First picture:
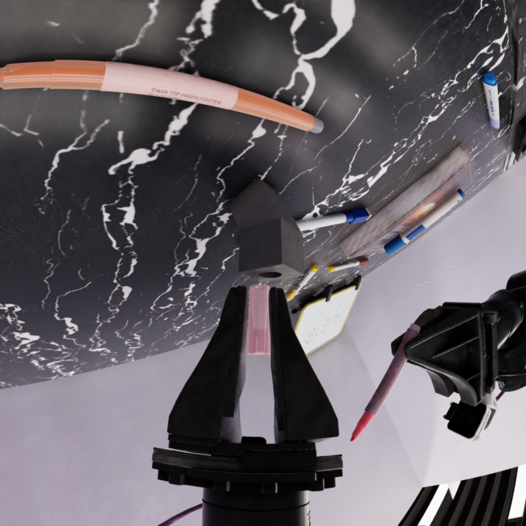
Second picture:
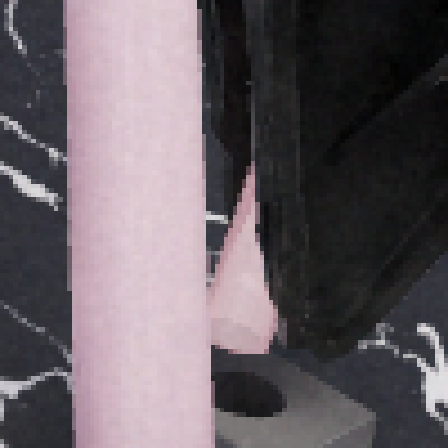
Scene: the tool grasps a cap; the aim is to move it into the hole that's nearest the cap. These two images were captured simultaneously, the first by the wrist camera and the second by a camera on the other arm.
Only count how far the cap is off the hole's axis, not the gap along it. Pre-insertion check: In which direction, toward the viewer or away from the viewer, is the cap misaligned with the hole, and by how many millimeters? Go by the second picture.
Away from the viewer, 4.8 mm
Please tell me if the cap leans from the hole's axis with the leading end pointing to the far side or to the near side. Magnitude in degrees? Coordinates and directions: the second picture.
Near side, 3 degrees
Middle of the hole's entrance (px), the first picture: [270, 275]
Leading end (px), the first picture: [260, 287]
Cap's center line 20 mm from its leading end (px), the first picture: [259, 321]
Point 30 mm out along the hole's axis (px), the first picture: [270, 326]
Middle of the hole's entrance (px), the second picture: [243, 393]
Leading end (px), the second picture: [232, 335]
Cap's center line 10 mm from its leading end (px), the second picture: [252, 280]
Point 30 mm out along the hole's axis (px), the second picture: [283, 223]
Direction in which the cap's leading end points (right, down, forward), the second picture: [-0.30, 0.85, 0.43]
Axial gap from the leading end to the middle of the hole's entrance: 7.1 mm
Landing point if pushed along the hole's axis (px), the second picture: [223, 373]
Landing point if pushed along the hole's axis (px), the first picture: [260, 275]
